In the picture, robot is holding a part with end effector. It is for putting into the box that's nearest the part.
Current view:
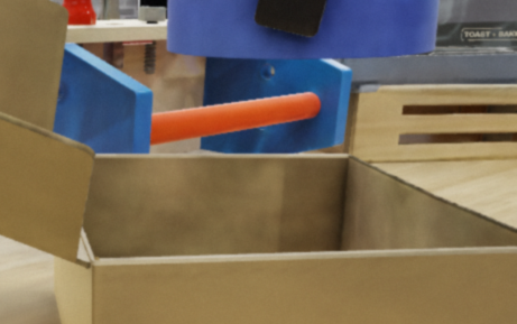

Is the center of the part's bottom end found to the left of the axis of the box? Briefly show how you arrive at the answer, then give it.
Leading end at x=297, y=48, box at x=246, y=195
Gap along the axis ≈ 55.0 mm
Pushed straight in, it lands at x=284, y=184
Its miss has a component of 36.8 px to the right
Scale that way ≈ 2.53 px/mm
Offset = 36.8 / 2.53 = 14.5 mm
Answer: no
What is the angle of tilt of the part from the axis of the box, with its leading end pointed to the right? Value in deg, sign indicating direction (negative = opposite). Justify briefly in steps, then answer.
Leading end at x=297, y=48
10 mm back along its center line: x=298, y=22
If it were straight, that would be at x=299, y=22
The difference has a component of 1.1 px to the left
At about 2.6 px/mm, that's 1.1 / 2.6 = 0.4 mm
Its top leans asin(0.4 / 10) = 2° that way, so its leading end points to the right
Answer: 2
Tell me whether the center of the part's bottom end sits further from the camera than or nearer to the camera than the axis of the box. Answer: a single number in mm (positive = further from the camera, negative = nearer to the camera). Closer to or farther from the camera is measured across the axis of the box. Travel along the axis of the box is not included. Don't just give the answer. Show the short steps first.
Leading end at x=297, y=48, box at x=246, y=195
Gap along the axis ≈ 55.0 mm
Pushed straight in, it lands at x=284, y=184
Its miss has a component of 14.0 px further from the camera
Scale that way ≈ 0.54 px/mm
Offset = 14.0 / 0.54 = 25.9 mm
Answer: 25.9
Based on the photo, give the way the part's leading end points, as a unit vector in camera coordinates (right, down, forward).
[0.02, 0.95, 0.30]
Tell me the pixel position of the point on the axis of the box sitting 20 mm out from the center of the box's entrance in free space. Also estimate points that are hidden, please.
x=250, y=145
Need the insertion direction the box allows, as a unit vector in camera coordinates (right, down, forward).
[-0.02, 0.95, 0.30]
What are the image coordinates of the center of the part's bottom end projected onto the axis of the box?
x=258, y=51
